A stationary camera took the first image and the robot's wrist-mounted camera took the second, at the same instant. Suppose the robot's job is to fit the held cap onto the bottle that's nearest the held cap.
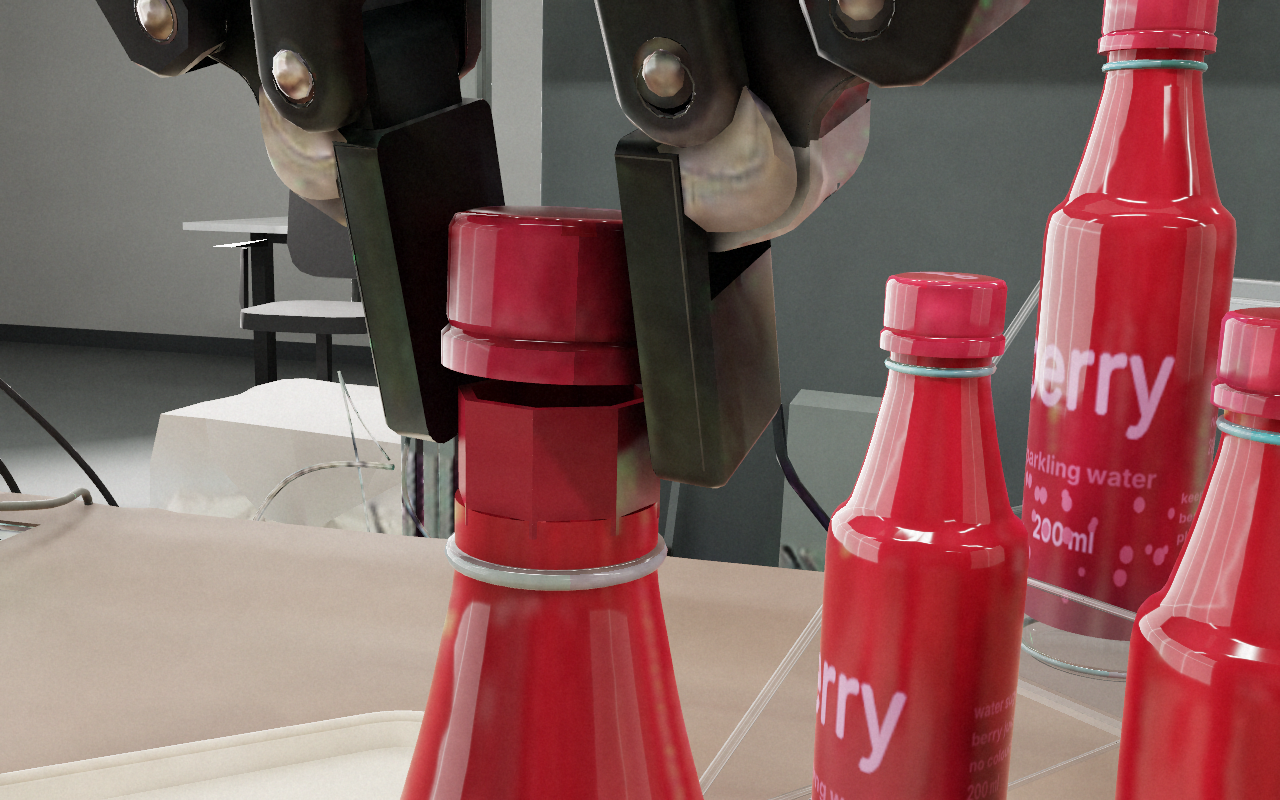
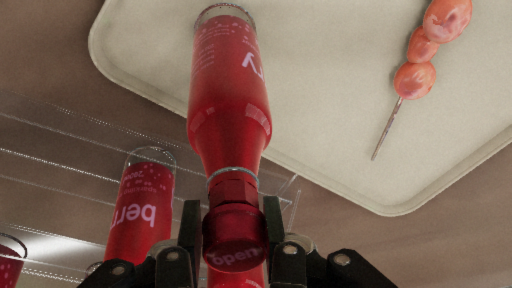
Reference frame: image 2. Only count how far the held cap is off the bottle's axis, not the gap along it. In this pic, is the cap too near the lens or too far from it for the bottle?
Too far
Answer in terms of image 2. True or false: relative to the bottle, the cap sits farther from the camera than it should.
True
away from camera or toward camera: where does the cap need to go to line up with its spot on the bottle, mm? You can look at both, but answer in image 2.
toward camera, 1.8 mm
